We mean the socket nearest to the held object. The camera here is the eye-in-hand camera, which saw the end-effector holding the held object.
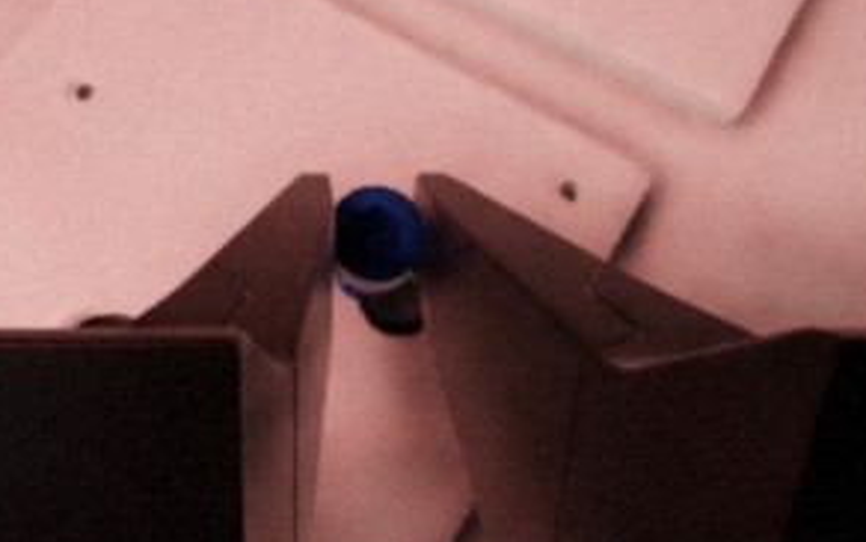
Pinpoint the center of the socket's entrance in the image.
[397, 294]
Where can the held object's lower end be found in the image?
[359, 273]
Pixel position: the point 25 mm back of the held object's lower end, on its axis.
[374, 237]
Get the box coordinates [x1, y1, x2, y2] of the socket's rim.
[370, 266, 425, 322]
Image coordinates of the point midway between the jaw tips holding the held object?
[362, 210]
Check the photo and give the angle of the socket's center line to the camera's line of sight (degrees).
8.6°
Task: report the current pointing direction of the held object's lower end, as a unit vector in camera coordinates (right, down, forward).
[0.00, 0.38, 0.92]
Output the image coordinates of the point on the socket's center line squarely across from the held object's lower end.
[397, 292]
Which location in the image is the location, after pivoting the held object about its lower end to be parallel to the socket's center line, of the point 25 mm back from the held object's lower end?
[348, 240]
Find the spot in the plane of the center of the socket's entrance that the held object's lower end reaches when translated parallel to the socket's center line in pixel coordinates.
[360, 276]
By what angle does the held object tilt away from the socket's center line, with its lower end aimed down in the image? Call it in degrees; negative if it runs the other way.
0.8
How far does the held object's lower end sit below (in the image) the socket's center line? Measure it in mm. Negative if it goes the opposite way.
-3.0
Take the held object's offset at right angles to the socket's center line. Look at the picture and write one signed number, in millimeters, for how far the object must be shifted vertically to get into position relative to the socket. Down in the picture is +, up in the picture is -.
+3.0 mm
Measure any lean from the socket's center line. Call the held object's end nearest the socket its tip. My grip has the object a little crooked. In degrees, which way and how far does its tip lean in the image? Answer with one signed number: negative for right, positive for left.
8.0°
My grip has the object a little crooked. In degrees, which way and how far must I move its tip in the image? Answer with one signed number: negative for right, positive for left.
-8.0°
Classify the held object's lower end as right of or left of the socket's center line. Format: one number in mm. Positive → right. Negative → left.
-5.8
